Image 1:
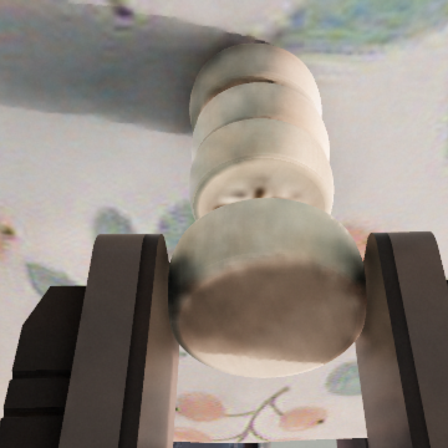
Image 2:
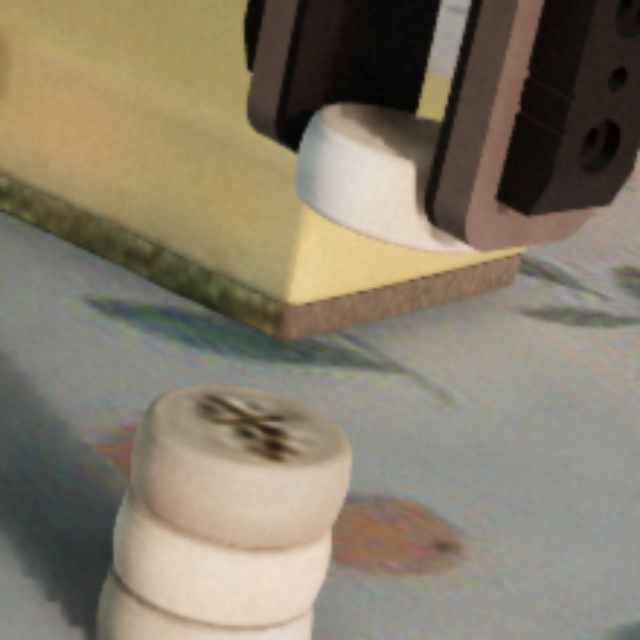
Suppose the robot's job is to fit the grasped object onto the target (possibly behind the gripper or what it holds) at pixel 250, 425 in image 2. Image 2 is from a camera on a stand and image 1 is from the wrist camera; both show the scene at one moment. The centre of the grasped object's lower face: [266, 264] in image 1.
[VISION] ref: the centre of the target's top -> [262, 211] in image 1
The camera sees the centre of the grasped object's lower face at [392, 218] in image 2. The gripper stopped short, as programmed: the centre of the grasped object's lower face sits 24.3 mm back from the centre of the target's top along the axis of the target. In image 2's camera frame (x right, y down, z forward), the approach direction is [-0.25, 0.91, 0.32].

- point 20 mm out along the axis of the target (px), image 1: [265, 307]
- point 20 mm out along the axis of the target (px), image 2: [285, 265]
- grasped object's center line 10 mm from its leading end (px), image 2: [415, 137]
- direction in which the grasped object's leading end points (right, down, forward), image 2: [-0.30, 0.92, 0.26]
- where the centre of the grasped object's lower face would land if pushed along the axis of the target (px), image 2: [348, 406]
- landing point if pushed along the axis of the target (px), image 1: [262, 138]
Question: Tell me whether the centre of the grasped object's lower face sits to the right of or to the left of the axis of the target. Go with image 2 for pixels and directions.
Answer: right
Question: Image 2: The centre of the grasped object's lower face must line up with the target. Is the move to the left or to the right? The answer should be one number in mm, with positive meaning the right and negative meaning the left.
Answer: -10.6
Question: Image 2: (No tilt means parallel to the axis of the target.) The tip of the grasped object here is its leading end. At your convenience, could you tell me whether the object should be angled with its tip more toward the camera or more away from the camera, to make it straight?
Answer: Away
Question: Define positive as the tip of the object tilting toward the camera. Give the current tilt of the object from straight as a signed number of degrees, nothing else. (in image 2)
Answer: 3
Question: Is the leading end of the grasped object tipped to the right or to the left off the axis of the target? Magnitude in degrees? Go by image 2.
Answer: 3 degrees left
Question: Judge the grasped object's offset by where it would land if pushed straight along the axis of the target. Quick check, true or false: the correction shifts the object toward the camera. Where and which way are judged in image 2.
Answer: True
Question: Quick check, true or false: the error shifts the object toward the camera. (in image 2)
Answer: False
